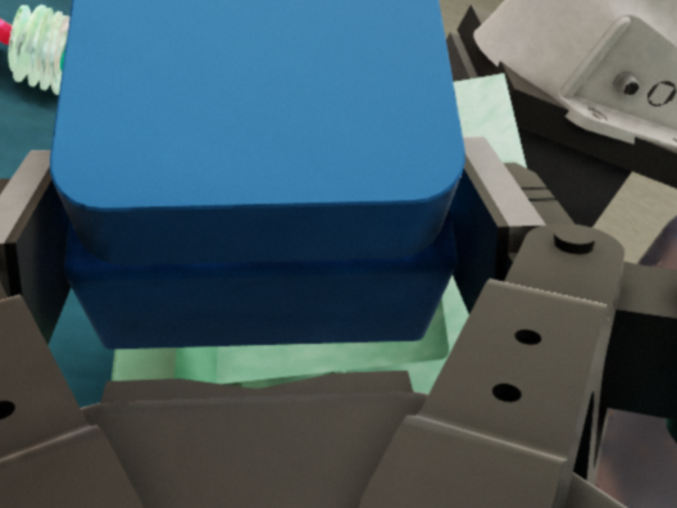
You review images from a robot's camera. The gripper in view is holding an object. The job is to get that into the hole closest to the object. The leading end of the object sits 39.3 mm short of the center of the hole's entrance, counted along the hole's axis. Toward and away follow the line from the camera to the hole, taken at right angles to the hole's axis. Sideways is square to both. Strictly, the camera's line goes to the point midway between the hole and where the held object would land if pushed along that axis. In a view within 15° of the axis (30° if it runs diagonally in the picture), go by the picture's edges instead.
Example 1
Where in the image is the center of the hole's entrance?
[303, 246]
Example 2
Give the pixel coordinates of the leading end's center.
[261, 197]
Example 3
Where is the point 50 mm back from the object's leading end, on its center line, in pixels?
[257, 68]
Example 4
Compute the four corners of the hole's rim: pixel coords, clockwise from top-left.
[189, 160], [416, 123], [450, 358], [173, 389]
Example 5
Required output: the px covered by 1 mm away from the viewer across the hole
3.3
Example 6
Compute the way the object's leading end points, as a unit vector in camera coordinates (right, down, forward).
[0.00, 0.57, 0.82]
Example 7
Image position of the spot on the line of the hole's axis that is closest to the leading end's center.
[263, 165]
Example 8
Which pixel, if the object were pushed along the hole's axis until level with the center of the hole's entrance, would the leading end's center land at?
[303, 276]
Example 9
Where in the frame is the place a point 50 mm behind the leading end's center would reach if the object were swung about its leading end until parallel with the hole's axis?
[185, 53]
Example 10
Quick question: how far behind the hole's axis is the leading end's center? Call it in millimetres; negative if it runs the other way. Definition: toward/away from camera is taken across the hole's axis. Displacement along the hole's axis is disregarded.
-8
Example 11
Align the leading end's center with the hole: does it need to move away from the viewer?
yes
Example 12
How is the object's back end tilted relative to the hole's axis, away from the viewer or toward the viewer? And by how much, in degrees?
toward, 11°
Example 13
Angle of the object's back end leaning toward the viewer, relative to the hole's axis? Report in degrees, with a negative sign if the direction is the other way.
11
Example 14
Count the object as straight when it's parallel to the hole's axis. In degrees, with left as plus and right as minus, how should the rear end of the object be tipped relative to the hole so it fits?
+11°
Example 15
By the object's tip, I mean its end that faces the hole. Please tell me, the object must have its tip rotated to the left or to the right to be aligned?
To the right.
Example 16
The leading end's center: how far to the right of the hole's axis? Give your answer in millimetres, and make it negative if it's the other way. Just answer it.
-4
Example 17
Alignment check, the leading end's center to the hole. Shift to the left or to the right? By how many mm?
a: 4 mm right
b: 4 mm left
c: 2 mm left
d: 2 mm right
a
